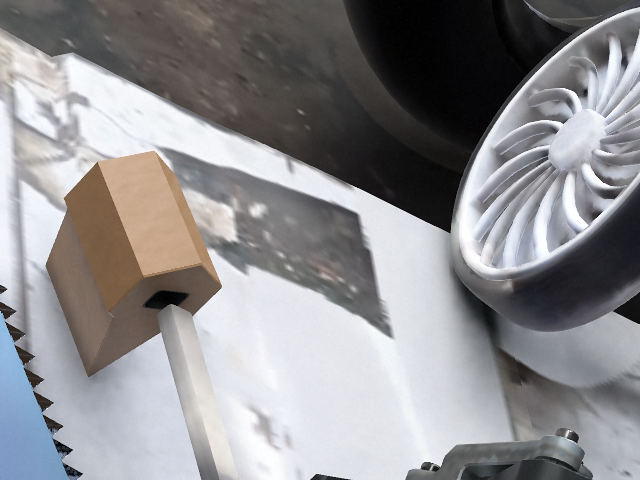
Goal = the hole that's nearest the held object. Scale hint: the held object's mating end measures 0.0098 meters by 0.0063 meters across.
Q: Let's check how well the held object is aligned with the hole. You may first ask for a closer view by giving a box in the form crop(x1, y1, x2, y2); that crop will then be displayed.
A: crop(110, 260, 260, 410)
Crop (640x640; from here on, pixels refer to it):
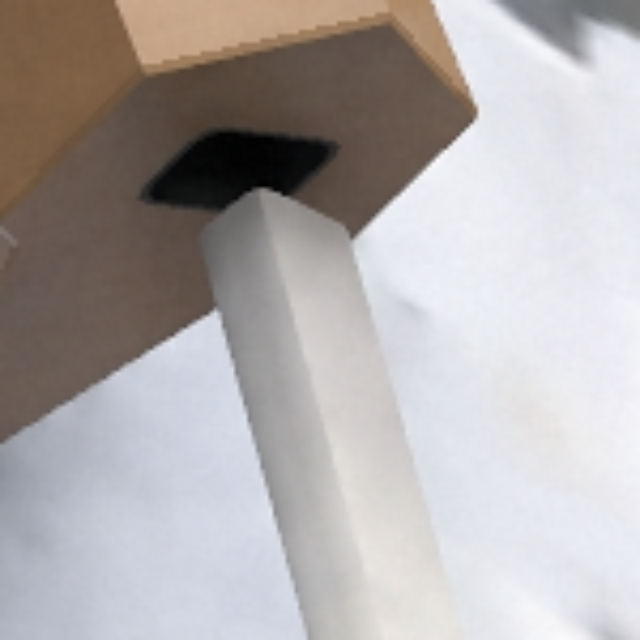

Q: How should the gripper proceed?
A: Tilt the held object's rear end 5 degrees to the right and 13 degrees away from the viewer, pivoting on its leading end. Roll it 11 degrees anticlockwise, as seen from its rear end. Move the held object 1.6 mm toward the viewer. Then push it straight in.

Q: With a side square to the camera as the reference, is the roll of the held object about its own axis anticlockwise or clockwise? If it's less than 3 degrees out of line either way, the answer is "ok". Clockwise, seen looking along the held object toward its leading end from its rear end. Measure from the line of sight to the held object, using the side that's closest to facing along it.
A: anticlockwise
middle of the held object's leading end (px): (271, 228)
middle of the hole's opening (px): (239, 172)
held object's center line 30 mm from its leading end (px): (366, 565)
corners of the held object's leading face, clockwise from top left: (187, 227), (254, 172), (355, 229), (288, 284)
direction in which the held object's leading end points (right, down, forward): [-0.24, -0.70, 0.67]
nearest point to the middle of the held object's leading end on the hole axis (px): (259, 221)
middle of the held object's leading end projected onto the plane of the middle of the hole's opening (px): (251, 179)
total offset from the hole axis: 1.7 mm
